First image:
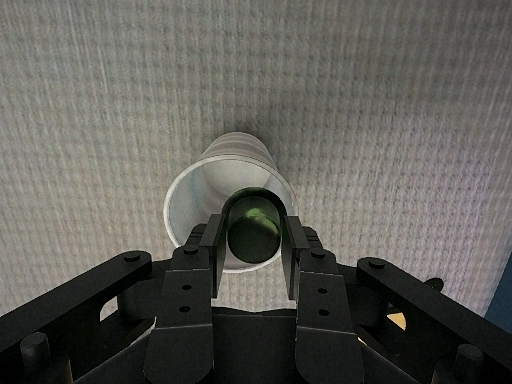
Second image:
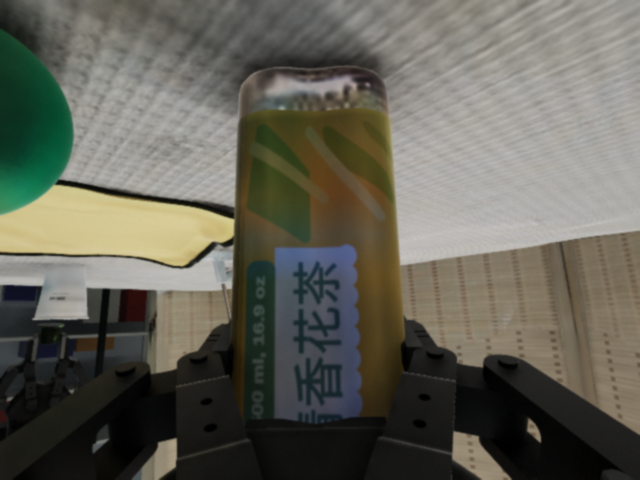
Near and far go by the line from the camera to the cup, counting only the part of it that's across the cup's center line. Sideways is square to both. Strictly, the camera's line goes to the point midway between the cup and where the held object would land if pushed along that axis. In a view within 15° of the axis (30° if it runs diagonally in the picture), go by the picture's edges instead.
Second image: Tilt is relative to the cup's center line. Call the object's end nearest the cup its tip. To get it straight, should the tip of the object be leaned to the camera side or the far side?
Lean it 10° to the far side.

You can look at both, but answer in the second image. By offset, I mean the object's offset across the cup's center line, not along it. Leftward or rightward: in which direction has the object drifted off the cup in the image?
Leftward

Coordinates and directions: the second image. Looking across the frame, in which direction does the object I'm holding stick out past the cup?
To the left.
